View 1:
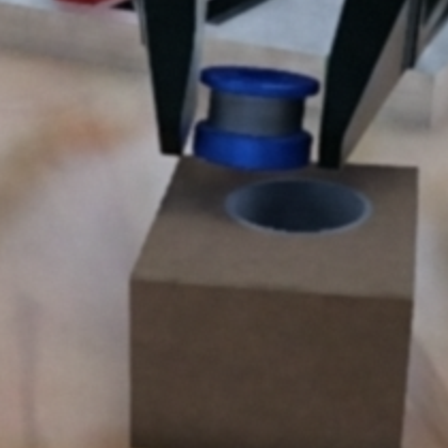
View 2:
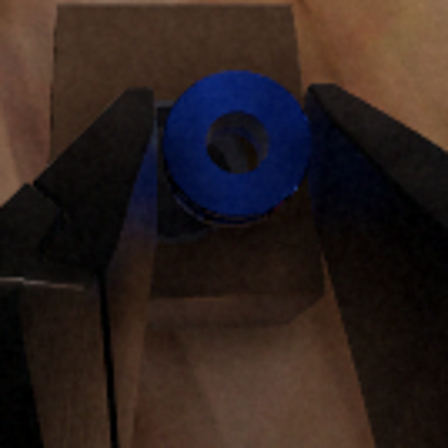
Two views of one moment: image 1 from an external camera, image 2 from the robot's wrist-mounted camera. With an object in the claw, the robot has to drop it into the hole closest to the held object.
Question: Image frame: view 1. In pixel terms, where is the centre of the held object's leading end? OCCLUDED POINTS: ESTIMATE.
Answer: [250, 157]
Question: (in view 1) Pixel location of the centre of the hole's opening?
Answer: [297, 205]
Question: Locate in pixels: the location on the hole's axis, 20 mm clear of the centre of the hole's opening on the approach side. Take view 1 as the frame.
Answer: [303, 92]
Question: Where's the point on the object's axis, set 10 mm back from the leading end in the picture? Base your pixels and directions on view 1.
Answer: [257, 99]
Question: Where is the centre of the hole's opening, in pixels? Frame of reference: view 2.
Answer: [171, 169]
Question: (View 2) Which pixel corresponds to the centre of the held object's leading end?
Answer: [230, 161]
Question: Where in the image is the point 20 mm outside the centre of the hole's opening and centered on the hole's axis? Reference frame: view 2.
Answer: [179, 116]
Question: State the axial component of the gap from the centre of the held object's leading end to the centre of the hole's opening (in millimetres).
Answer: 7.4 mm
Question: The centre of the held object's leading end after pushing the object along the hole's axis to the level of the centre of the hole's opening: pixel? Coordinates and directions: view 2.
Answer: [224, 178]
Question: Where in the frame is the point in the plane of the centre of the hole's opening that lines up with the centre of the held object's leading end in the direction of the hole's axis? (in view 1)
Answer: [248, 198]
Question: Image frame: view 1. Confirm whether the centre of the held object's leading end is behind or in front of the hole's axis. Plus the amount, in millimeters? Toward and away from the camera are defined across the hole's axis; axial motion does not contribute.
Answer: Behind, 2.4 mm
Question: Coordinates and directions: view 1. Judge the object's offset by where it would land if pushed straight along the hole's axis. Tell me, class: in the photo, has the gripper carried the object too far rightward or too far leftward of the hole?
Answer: It has carried it too far leftward.
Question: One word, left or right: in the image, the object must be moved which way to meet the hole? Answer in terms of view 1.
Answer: right
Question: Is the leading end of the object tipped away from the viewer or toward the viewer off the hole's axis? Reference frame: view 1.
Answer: Toward
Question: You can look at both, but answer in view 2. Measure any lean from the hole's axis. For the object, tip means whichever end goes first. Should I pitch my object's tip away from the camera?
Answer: No.
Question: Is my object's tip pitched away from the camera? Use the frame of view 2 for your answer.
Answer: Yes.
